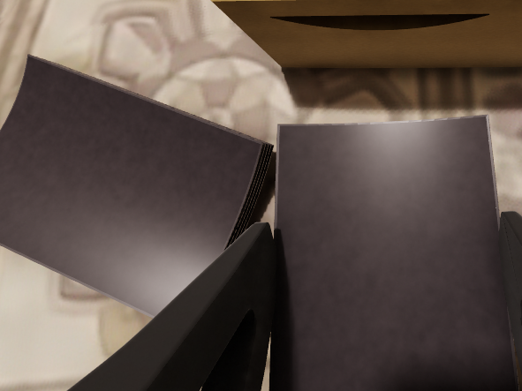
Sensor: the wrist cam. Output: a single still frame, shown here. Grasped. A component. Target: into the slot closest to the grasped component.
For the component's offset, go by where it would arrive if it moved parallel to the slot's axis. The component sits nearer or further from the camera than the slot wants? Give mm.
Further, 1.6 mm.
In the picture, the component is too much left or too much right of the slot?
Too much right
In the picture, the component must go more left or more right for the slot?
More left
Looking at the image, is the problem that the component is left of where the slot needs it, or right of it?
It's right of it.
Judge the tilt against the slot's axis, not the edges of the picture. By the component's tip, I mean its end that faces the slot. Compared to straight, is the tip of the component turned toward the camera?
Yes
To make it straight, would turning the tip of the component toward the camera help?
No
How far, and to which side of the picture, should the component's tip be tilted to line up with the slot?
3° to the right
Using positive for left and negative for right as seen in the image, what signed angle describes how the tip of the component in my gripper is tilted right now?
3°
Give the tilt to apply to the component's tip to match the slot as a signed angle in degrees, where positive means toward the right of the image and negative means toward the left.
+3°
